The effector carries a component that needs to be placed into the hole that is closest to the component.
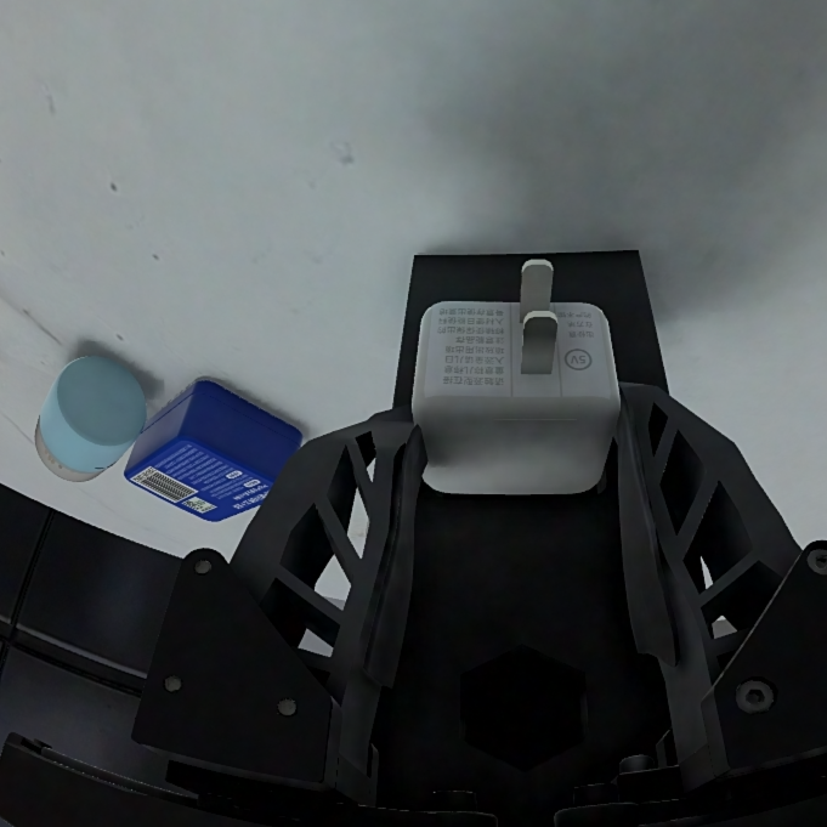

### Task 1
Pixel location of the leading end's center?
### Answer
[510, 449]

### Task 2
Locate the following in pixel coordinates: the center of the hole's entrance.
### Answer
[518, 446]

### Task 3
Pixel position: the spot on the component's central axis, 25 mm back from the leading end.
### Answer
[514, 388]

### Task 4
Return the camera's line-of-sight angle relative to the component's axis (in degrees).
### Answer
31

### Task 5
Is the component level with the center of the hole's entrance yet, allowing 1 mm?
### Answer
no

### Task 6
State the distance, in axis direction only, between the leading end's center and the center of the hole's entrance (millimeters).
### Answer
4.3

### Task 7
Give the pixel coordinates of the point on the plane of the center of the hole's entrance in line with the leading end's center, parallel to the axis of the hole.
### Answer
[510, 457]

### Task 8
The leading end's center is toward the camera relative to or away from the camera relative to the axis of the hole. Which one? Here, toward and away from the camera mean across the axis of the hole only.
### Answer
toward

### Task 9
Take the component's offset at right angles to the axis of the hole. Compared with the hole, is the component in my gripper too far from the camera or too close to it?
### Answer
It's too close to the camera.

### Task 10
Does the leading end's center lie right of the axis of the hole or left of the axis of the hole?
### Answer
left

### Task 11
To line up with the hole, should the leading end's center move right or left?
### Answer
right

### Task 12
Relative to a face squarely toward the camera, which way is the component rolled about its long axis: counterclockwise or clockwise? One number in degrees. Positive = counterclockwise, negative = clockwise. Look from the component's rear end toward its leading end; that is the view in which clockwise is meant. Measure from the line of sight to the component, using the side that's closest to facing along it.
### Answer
4

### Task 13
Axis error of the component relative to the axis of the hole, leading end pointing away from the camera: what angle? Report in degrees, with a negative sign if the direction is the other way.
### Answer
-1

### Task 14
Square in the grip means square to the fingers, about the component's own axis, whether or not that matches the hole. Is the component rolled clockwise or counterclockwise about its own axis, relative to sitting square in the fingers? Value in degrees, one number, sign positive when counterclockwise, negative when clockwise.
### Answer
-1

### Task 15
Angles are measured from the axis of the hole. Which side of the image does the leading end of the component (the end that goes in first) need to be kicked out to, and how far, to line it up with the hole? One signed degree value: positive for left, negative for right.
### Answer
-3°

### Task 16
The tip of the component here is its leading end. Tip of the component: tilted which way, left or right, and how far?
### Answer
3° to the left
